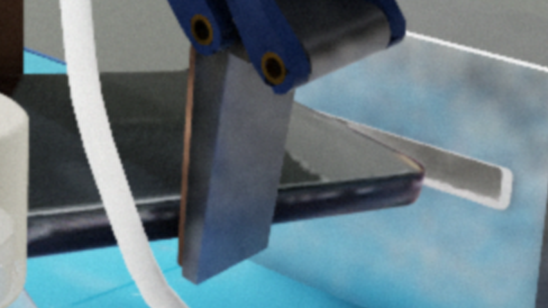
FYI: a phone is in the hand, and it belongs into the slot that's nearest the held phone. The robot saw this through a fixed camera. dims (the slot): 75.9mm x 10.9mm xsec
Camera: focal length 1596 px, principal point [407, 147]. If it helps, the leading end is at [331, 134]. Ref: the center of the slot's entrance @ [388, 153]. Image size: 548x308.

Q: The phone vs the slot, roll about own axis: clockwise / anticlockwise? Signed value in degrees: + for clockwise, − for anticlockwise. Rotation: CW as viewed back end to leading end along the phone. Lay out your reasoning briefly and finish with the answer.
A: Across its leading end, its midline runs from [326, 150] to [336, 119]
Matched to the slot, that would run from [328, 151] to [334, 118]
So it's rolled about 8° clockwise
So: 8

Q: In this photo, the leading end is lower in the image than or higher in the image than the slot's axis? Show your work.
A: Leading end at [331, 134], slot at [388, 153]
Gap along the axis ≈ 20.7 mm
Pushed straight in, it lands at [379, 120]
Its miss has a component of 33.6 px toward the top of the picture
Scale that way ≈ 3.6 px/mm
Offset = 33.6 / 3.6 = 9.3 mm
So: higher

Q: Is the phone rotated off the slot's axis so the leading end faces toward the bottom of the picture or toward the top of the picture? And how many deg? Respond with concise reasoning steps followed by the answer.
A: Leading end at [331, 134]
50 mm back along its center line: [205, 143]
If it were straight, that would be at [199, 173]
The difference has a component of 26.2 px toward the top of the picture
At about 4.12 px/mm, that's 26.2 / 4.12 = 6.4 mm
Its back end leans asin(6.4 / 50) = 7° that way, so its leading end points toward the bottom of the picture
So: down, 7 degrees

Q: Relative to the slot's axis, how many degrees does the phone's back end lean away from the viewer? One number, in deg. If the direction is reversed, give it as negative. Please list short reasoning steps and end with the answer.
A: Leading end at [331, 134]
50 mm back along its center line: [205, 143]
If it were straight, that would be at [199, 173]
The difference has a component of 12.6 px toward the viewer
At about 2.85 px/mm, that's 12.6 / 2.85 = 4.4 mm
Its back end leans asin(4.4 / 50) = 5° that way, so its leading end points away from the viewer
So: -5
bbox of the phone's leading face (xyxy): [243, 77, 426, 196]
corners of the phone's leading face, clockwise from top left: [251, 77], [426, 163], [416, 196], [243, 107]
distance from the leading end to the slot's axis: 9.3 mm
